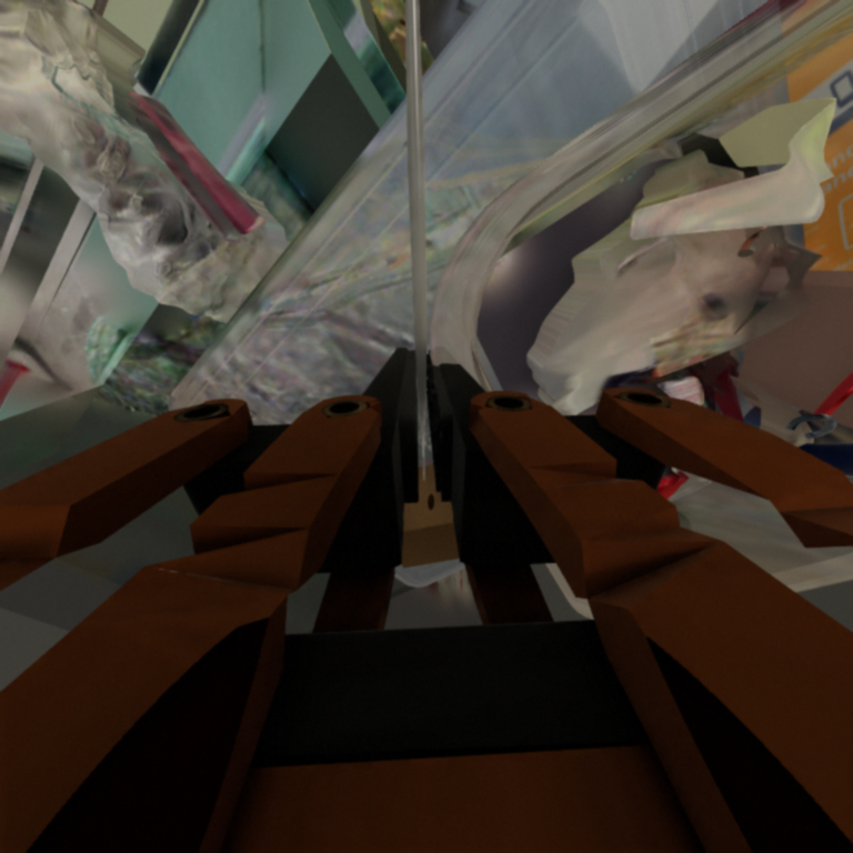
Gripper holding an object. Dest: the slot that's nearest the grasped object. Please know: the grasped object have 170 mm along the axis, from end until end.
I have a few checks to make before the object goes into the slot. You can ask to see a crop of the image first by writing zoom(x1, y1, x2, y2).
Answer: zoom(360, 420, 480, 540)
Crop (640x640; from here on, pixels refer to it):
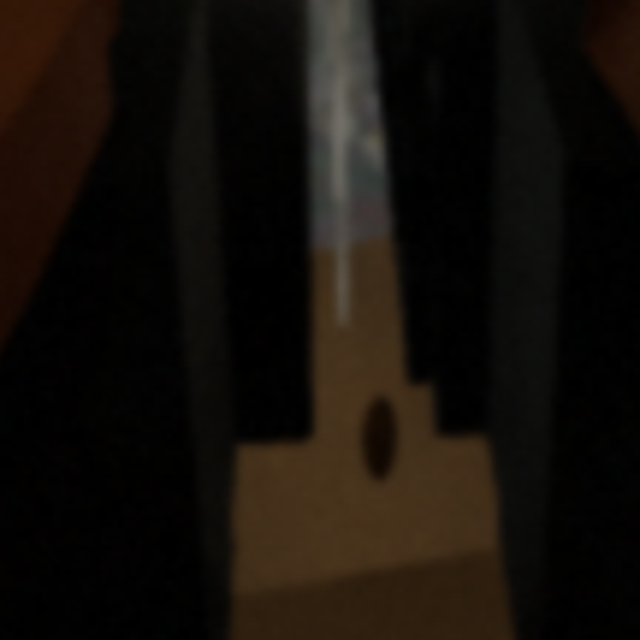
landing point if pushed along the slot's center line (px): (377, 416)

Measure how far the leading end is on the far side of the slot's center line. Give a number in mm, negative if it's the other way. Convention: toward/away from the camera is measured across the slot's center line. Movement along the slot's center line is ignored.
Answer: 2.3

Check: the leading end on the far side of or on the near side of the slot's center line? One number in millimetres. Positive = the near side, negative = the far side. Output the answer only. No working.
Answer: -2.3
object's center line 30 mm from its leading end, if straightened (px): (258, 109)

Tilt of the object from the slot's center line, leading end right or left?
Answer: left

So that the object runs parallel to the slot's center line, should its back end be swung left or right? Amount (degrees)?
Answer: left, 14 deg

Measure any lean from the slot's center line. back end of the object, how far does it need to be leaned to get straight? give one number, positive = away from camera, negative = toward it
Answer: -4°

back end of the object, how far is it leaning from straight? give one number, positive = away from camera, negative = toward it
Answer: +4°
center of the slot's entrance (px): (379, 437)
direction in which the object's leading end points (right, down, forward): [0.01, 0.82, 0.57]
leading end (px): (343, 328)
